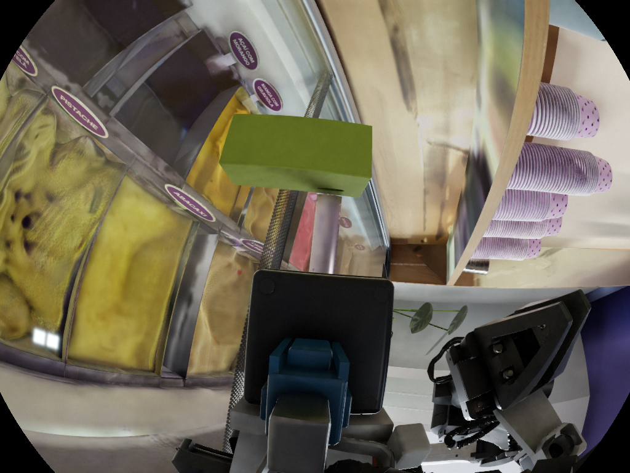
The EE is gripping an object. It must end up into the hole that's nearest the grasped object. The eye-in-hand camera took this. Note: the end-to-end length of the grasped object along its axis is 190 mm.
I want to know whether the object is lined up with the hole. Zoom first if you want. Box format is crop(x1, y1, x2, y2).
crop(270, 150, 400, 280)
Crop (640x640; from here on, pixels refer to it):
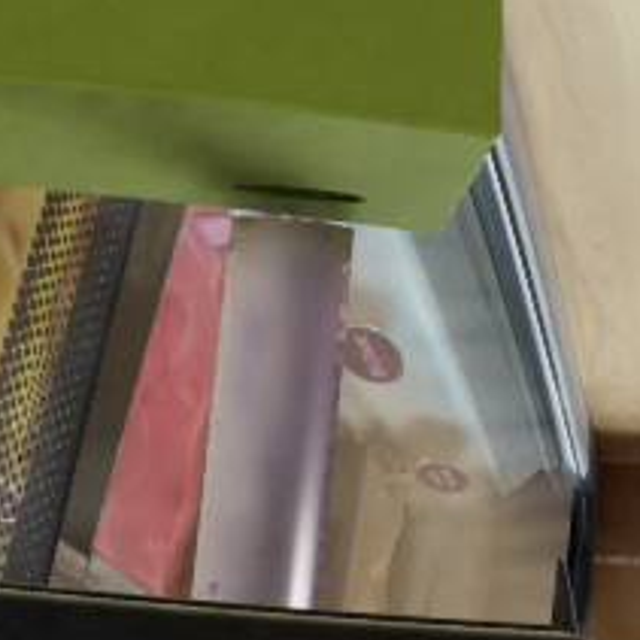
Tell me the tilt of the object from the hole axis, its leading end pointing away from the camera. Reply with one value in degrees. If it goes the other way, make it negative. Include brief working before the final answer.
If it were straight, the object would be seen about 69° from end-on
It's seen about 74° from end-on
Its rear end leans 74 - 69 = 5° away from the camera, so its leading end points towards the camera
Answer: -5
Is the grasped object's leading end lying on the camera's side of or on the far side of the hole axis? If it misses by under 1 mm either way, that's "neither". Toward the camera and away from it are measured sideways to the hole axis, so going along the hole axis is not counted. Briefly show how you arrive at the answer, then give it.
Leading end at (293, 222), hole at (300, 193)
Gap along the axis ≈ 2.3 mm
Pushed straight in, it lands at (294, 206)
Its miss has a component of 14.1 px away from the camera
Scale that way ≈ 2.85 px/mm
Offset = 14.1 / 2.85 = 4.9 mm
Answer: far side
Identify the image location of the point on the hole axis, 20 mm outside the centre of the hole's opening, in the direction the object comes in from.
(286, 340)
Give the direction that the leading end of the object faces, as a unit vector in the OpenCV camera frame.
[0.10, -0.99, 0.10]
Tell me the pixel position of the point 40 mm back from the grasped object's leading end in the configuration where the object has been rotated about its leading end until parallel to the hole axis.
(263, 521)
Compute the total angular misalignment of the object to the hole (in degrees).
5 degrees
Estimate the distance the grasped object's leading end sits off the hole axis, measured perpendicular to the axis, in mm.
5.0 mm
